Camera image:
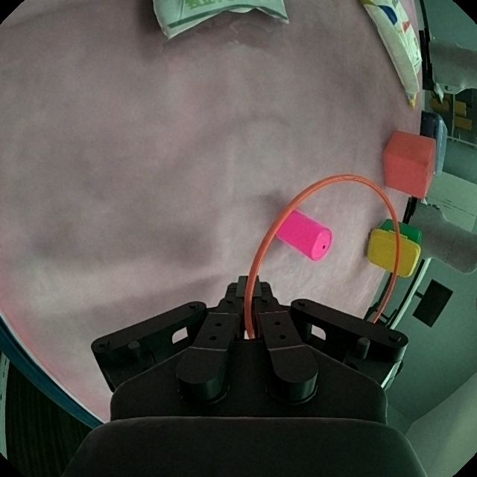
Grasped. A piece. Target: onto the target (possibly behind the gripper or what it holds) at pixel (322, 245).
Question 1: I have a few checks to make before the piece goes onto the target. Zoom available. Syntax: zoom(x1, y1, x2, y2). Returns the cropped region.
zoom(160, 120, 430, 390)
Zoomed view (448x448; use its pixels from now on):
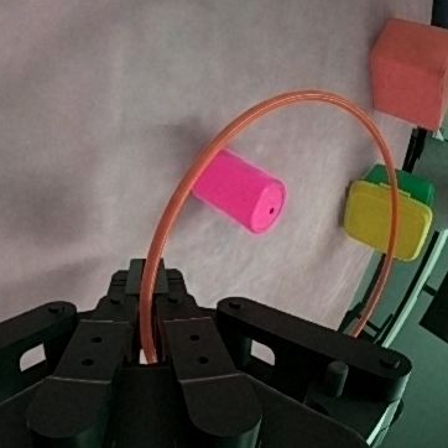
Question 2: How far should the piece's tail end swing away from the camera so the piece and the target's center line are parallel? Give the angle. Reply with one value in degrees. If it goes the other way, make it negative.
18
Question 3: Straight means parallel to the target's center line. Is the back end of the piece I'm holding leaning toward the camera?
Yes.
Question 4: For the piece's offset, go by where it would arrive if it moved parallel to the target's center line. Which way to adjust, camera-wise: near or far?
Far.
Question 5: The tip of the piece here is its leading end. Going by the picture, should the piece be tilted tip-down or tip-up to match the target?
tip-up
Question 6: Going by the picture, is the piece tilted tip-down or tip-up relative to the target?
tip-down
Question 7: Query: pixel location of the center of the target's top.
(269, 208)
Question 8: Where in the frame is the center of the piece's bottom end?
(302, 272)
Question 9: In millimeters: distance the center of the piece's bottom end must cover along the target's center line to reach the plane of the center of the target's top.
32.5 mm
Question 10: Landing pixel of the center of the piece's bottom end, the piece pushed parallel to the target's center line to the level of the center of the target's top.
(246, 236)
